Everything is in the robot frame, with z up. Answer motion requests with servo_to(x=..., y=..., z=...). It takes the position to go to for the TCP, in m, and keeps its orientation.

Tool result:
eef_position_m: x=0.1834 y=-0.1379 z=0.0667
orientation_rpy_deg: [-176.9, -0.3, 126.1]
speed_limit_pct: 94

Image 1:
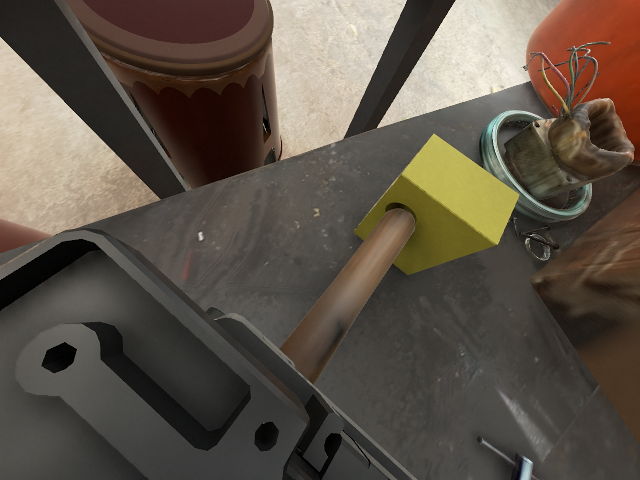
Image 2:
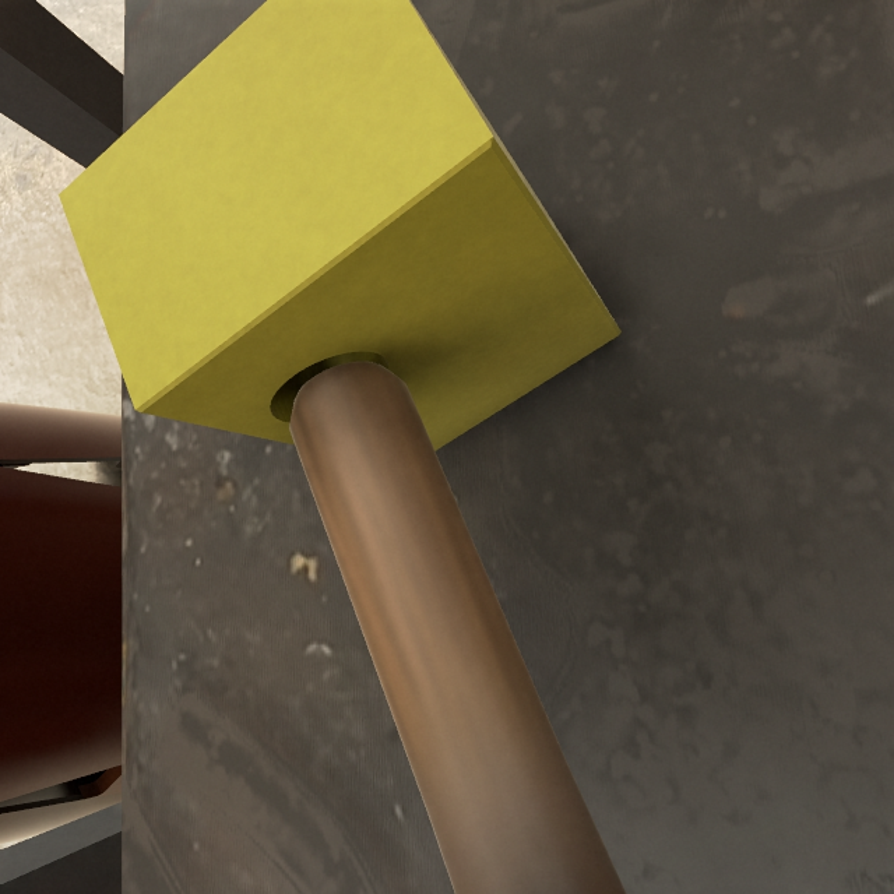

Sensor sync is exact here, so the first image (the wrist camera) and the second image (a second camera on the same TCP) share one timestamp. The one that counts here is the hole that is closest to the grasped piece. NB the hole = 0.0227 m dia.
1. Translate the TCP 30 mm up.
servo_to(x=0.1834, y=-0.1379, z=0.0967)
